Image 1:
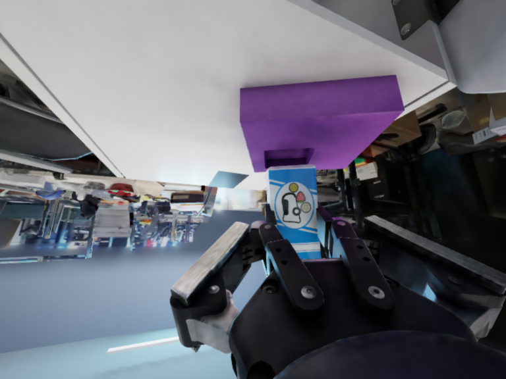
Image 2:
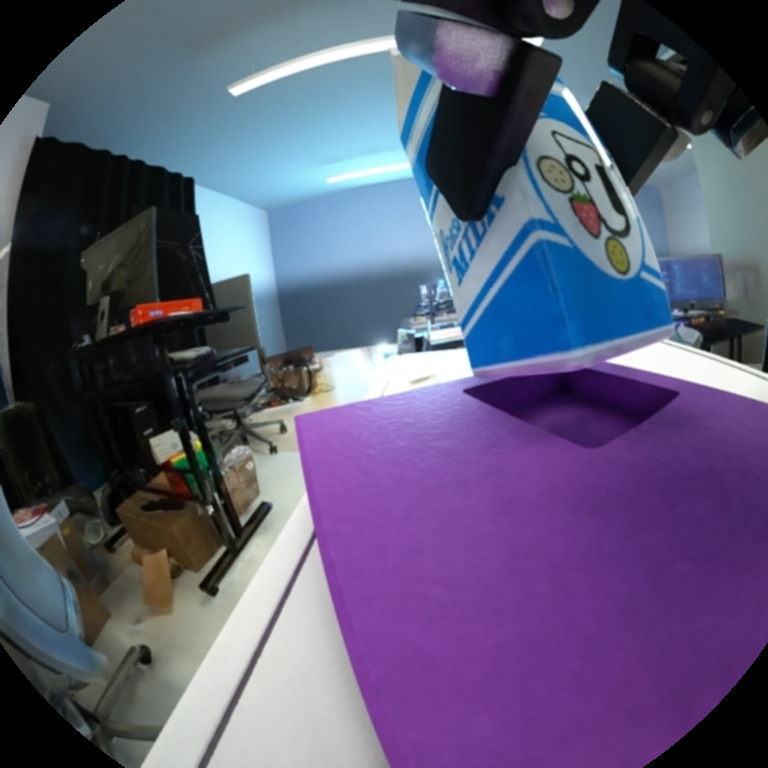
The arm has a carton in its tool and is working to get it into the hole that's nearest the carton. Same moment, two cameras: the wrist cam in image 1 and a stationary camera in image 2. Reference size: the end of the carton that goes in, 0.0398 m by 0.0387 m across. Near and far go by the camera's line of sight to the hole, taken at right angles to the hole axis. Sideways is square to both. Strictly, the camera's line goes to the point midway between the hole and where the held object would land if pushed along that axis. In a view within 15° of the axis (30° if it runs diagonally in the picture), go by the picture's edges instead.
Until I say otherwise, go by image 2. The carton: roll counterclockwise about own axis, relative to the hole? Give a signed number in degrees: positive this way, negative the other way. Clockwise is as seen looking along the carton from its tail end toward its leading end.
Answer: -5
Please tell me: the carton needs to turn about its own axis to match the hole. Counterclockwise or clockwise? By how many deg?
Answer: counterclockwise, 5°
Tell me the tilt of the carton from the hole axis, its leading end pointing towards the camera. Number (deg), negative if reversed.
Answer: 8
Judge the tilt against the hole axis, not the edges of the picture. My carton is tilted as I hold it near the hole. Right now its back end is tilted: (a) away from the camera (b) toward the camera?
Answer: a
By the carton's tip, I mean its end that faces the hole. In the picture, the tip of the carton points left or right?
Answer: right
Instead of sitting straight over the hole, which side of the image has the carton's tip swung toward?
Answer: Right
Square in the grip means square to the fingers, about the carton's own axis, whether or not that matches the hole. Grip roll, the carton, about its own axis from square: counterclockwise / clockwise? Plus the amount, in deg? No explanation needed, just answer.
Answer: clockwise, 1°
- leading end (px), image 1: (287, 167)
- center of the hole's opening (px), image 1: (287, 159)
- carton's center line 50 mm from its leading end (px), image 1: (291, 222)
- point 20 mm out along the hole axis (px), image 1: (288, 180)
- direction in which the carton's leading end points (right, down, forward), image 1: [-0.06, -1.00, -0.01]
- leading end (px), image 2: (574, 359)
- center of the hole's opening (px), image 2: (573, 391)
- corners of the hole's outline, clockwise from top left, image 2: (456, 390), (563, 362), (683, 392), (592, 453)
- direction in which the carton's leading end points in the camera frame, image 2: [0.23, 0.97, 0.02]
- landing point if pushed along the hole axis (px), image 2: (573, 391)
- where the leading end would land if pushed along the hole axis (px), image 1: (287, 159)
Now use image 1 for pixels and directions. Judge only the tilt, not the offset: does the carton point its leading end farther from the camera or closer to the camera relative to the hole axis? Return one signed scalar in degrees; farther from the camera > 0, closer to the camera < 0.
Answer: -15
